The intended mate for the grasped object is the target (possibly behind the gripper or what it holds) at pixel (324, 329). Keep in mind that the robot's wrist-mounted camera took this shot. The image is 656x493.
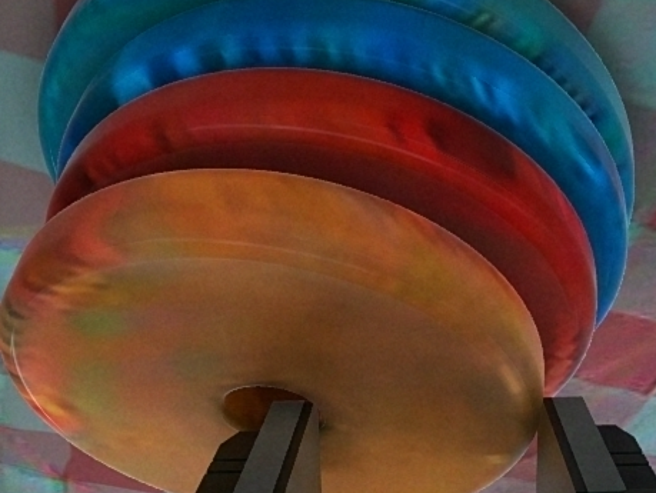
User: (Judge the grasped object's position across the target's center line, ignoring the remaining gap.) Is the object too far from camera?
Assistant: No

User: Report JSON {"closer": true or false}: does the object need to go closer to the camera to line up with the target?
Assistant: {"closer": false}

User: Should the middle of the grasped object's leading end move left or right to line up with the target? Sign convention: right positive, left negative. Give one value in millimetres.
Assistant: 6

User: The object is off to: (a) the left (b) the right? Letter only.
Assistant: a

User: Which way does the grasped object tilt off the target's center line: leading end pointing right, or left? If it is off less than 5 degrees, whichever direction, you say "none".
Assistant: none
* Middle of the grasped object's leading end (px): (288, 340)
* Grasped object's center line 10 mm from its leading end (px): (277, 389)
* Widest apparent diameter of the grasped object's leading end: 511 px
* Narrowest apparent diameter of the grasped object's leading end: 284 px
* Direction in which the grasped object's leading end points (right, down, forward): [0.07, -0.78, 0.62]
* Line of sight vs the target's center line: 56 degrees
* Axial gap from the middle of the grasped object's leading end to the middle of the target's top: 7 mm
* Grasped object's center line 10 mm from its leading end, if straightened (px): (277, 389)
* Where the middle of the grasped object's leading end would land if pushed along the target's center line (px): (295, 309)
